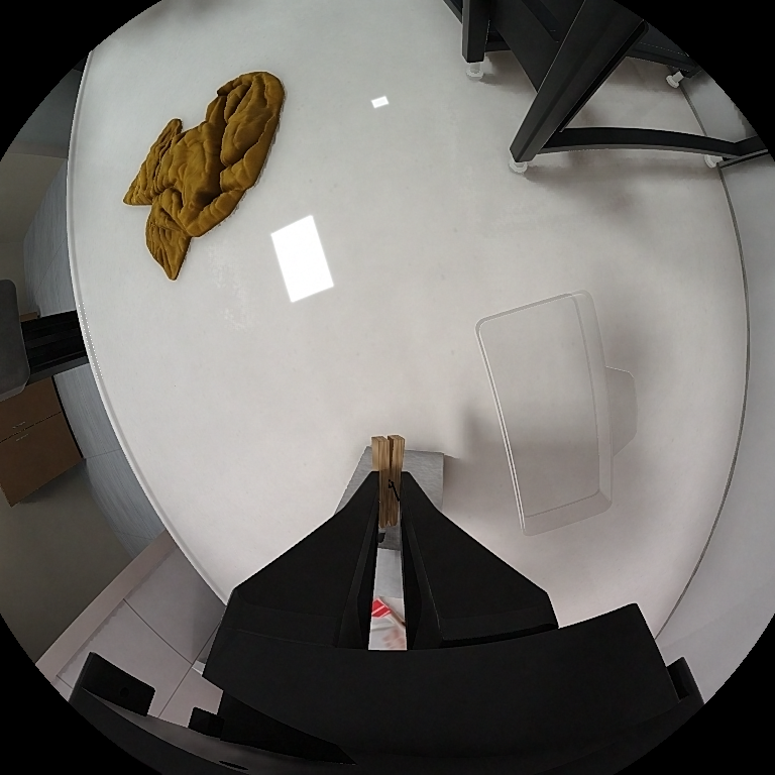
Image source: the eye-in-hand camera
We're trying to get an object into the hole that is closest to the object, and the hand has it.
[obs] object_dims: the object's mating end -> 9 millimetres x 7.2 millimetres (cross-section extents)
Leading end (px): [385, 523]
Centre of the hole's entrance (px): [372, 534]
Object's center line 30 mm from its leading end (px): [387, 454]
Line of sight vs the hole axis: 45°
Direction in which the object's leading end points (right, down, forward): [-0.04, 0.99, 0.11]
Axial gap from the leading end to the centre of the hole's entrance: 6.6 mm
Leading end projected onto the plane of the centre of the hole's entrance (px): [385, 534]
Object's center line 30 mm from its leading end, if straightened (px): [386, 461]

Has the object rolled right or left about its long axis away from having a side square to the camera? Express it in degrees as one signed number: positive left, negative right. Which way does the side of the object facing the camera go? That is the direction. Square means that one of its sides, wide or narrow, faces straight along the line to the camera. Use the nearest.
-24

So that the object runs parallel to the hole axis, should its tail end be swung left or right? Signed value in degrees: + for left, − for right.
+2

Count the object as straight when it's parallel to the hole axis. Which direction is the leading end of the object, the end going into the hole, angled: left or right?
left

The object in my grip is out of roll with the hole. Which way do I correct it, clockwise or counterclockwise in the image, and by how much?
Clockwise, by 32°.

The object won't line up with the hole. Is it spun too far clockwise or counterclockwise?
It's spun 32° too far counterclockwise.

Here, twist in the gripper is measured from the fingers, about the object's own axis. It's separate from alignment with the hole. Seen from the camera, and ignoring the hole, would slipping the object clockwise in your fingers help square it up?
Yes

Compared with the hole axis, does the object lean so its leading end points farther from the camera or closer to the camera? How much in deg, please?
Closer, 11°

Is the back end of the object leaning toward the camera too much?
No
